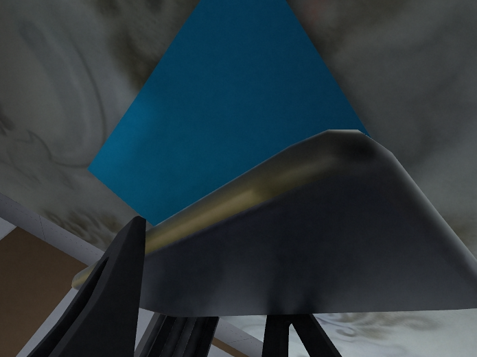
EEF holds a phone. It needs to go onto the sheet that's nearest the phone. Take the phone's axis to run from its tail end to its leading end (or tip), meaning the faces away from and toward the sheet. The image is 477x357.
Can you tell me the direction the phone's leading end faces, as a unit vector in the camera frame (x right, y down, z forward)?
[0.14, -0.80, 0.58]
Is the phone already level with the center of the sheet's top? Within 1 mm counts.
No
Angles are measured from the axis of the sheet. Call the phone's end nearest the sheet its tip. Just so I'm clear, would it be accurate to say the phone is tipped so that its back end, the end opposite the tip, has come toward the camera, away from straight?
No
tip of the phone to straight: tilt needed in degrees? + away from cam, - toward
+7°
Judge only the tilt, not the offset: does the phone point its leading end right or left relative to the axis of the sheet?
Left
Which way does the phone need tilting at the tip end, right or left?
Right
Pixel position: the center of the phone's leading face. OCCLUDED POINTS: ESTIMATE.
[209, 274]
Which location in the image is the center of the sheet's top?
[204, 177]
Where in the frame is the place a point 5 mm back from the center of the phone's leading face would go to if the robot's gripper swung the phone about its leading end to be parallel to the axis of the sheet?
[205, 284]
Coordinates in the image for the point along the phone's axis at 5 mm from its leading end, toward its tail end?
[208, 285]
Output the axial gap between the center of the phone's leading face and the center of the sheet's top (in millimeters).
45
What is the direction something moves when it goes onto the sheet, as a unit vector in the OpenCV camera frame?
[0.33, -0.65, 0.68]
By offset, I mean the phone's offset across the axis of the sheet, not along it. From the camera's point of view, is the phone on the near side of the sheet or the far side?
The far side.
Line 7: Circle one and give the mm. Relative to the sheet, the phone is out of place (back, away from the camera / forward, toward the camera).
Back, away from the camera, 12 mm
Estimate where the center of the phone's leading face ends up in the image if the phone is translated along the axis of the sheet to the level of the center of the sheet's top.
[235, 208]
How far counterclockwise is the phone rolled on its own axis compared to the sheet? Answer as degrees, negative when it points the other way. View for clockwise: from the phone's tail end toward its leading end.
+1
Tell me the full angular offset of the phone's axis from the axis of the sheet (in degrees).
15
